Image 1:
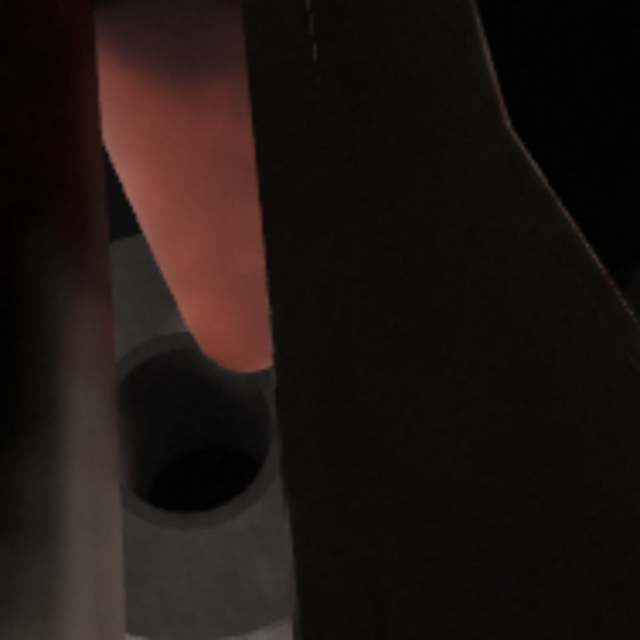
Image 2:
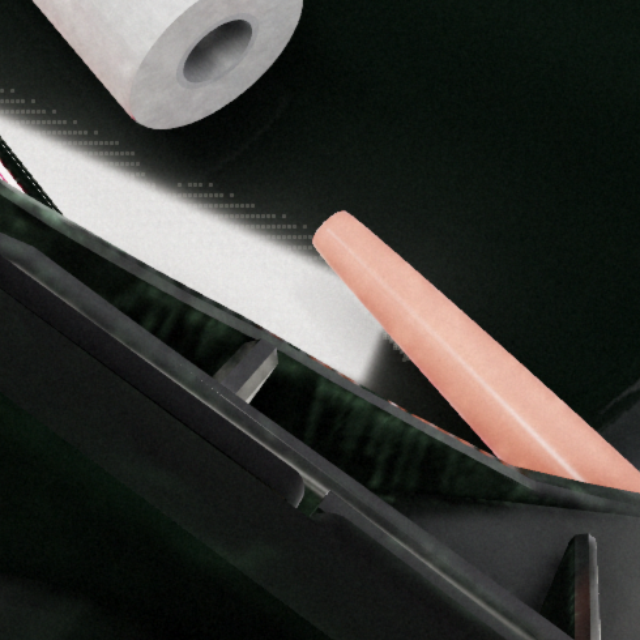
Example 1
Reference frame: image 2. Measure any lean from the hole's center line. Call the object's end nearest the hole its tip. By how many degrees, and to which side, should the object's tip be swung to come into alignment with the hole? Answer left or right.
4 degrees, right
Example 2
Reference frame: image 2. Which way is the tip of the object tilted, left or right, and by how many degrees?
Left, 4 degrees
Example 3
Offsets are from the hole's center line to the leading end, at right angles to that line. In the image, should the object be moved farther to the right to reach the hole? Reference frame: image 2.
Yes
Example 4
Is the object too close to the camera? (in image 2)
No.
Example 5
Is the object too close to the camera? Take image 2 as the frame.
No.
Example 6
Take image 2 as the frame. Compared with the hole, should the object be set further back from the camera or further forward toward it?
Further forward
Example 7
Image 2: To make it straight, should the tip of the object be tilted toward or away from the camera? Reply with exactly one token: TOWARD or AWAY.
AWAY
